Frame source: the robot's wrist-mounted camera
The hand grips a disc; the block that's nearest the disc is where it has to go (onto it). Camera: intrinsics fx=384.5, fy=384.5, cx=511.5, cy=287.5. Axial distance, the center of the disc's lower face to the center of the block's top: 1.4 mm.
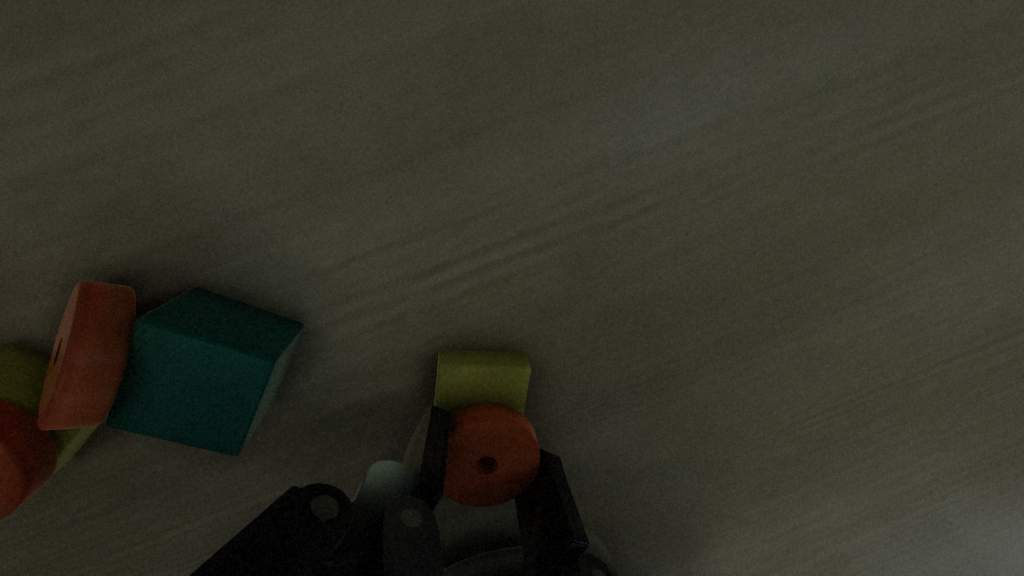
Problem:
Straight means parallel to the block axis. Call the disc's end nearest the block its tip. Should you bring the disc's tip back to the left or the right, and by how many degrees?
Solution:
The left, 4°

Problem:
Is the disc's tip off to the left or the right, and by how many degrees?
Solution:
The right, 4°

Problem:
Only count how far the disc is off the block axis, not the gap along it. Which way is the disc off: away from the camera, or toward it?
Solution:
away

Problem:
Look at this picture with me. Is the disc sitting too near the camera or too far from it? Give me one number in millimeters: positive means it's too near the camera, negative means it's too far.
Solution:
-15.6 mm
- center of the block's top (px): (481, 404)
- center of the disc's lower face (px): (484, 444)
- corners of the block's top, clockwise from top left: (438, 364), (532, 367), (519, 440), (431, 441)
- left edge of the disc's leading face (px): (432, 452)
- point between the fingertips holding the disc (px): (484, 444)
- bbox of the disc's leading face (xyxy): [432, 400, 536, 484]
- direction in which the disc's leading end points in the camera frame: [-0.10, -0.33, 0.94]
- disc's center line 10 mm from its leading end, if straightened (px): (488, 465)
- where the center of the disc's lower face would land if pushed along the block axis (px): (484, 441)
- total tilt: 4°
